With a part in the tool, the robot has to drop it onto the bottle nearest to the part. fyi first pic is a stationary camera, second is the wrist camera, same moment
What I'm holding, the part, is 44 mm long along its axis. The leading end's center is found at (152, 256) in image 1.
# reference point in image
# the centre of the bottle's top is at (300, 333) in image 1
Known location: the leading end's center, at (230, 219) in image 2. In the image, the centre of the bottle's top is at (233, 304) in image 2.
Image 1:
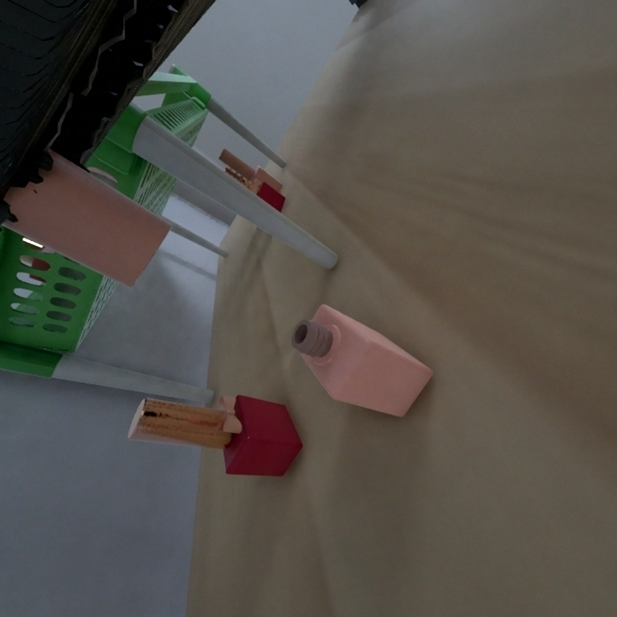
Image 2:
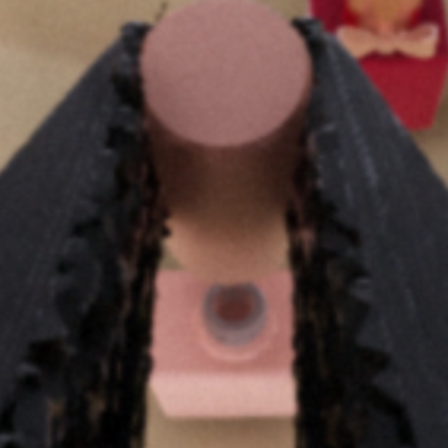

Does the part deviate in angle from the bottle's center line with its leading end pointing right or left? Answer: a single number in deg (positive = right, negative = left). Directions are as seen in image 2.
0
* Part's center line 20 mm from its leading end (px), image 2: (228, 165)
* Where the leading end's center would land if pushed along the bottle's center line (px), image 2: (239, 321)
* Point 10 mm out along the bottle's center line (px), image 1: (275, 323)
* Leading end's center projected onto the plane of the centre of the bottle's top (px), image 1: (304, 324)
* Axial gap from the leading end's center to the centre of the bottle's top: 45.6 mm
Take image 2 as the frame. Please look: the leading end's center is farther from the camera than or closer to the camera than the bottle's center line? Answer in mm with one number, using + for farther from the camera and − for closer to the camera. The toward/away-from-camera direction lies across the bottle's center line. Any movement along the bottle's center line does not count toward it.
-3.2
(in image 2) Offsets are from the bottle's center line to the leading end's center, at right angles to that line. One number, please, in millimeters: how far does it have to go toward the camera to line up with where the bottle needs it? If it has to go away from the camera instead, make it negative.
-3.2 mm
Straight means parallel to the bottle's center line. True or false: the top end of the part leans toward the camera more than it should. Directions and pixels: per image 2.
True
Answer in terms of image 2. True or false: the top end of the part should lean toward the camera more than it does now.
False
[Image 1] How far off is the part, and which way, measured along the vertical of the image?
3.3 mm toward the top
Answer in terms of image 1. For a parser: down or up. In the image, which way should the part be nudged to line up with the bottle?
down
